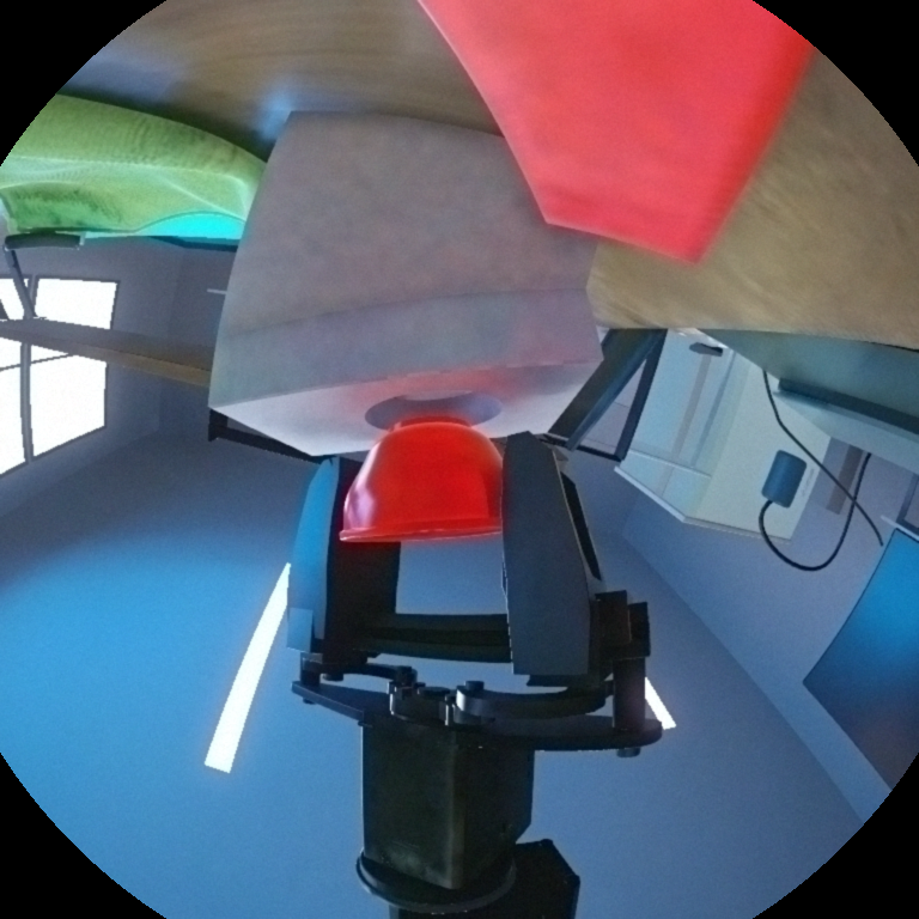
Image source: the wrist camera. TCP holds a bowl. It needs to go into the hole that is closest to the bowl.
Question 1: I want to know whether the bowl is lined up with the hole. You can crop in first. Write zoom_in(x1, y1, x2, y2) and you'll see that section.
zoom_in(330, 290, 630, 590)
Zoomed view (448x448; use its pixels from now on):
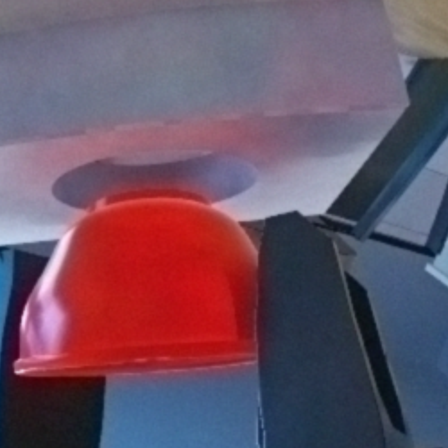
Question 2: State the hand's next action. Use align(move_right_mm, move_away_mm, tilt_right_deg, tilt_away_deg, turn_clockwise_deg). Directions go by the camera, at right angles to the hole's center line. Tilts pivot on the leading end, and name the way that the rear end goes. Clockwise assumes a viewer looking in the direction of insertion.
align(1.5, 6.8, 1, 4, 0)
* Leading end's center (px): (149, 211)
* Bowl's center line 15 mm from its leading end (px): (154, 296)
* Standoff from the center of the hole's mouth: 6 mm
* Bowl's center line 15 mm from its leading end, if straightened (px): (155, 297)
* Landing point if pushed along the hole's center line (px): (146, 176)
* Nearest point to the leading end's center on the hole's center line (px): (158, 219)
